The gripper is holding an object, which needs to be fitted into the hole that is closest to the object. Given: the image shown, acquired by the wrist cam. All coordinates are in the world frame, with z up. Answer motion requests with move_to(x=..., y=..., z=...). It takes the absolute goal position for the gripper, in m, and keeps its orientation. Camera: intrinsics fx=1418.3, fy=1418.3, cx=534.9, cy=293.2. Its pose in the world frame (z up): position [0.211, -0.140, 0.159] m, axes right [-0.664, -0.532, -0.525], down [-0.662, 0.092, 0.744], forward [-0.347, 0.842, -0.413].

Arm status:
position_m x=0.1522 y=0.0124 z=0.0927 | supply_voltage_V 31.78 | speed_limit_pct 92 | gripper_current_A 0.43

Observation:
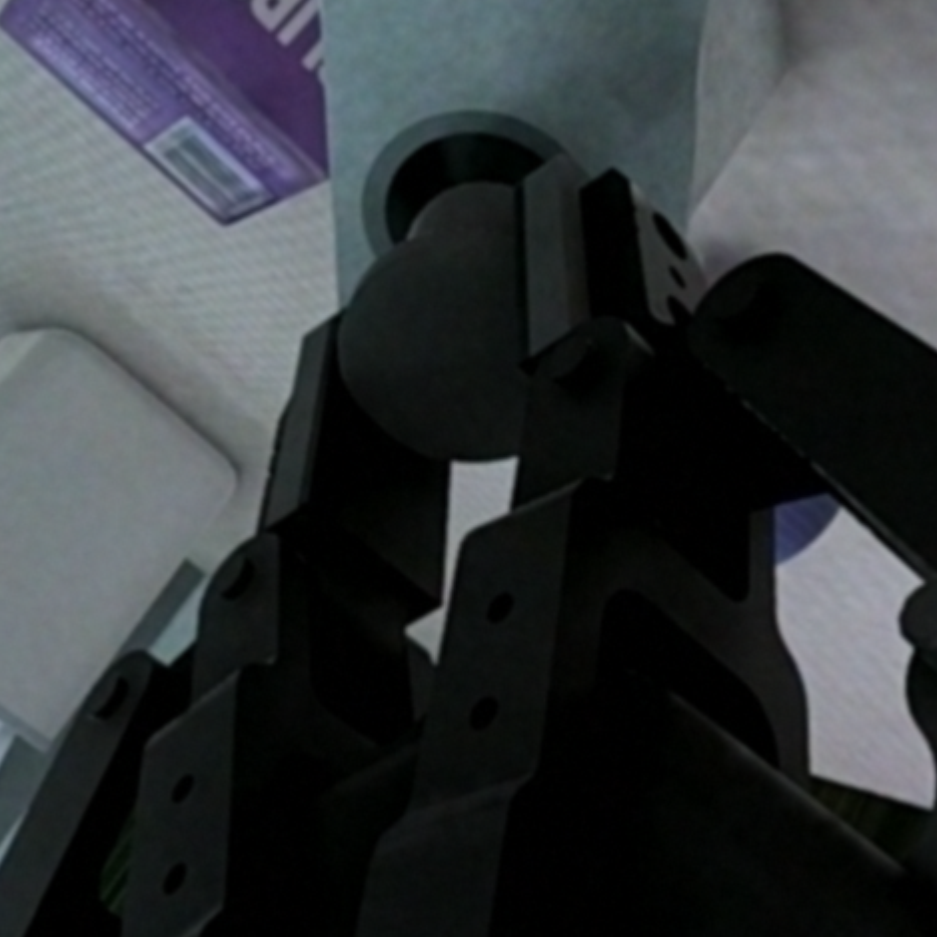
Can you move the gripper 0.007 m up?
move_to(x=0.1522, y=0.0124, z=0.0997)
